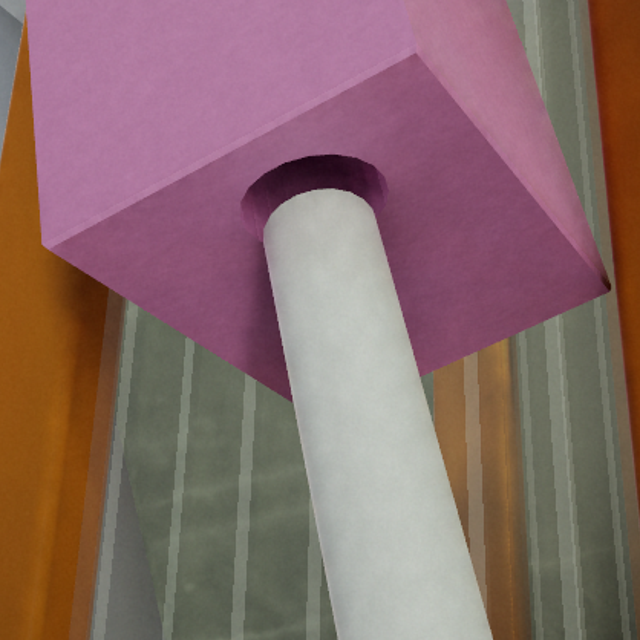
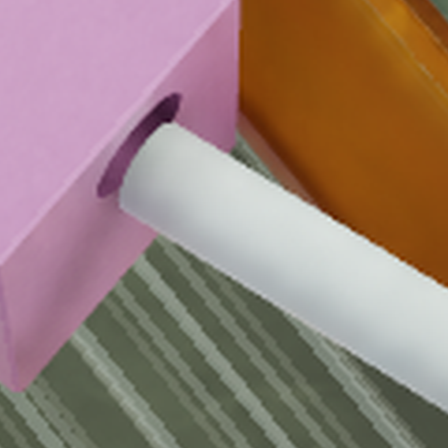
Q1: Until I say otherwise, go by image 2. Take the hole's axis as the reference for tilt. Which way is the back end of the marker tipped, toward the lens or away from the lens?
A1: Toward the lens
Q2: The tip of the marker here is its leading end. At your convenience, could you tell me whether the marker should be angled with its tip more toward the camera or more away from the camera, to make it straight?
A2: Toward
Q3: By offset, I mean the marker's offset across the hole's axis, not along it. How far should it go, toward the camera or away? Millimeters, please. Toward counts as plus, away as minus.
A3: +1.2 mm
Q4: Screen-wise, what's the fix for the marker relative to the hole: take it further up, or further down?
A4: Take it further up on the screen.
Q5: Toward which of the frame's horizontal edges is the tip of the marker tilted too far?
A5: Toward the bottom edge
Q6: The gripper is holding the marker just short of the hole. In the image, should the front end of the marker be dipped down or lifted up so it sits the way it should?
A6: up
